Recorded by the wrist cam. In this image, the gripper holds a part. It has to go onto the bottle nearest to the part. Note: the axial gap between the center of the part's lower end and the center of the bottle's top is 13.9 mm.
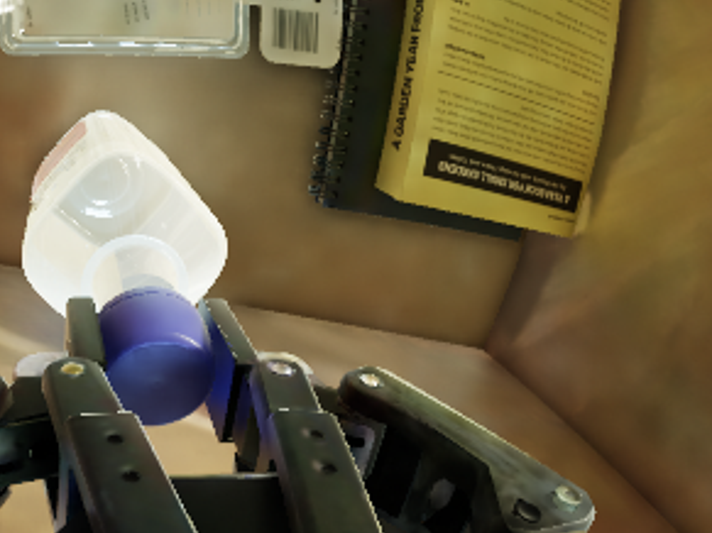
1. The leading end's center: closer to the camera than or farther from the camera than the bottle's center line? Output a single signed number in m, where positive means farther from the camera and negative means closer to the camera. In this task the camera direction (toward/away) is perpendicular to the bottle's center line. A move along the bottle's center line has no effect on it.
-0.0007
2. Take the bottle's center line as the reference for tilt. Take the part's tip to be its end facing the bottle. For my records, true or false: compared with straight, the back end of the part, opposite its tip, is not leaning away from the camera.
False
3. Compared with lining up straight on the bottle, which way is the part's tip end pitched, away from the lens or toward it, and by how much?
Toward the lens, 8°
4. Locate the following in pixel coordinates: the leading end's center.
x=146, y=332
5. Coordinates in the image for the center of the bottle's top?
x=141, y=312
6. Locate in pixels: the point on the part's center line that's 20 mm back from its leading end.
x=156, y=380
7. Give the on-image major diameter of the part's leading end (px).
112 px
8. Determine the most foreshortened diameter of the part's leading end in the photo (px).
91 px
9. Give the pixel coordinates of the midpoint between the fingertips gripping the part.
x=144, y=330
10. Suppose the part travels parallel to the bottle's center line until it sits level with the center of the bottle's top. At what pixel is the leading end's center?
x=140, y=310
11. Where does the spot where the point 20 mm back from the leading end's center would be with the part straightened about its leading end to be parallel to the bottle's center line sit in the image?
x=155, y=370
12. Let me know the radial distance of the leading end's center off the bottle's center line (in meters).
0.0008 m
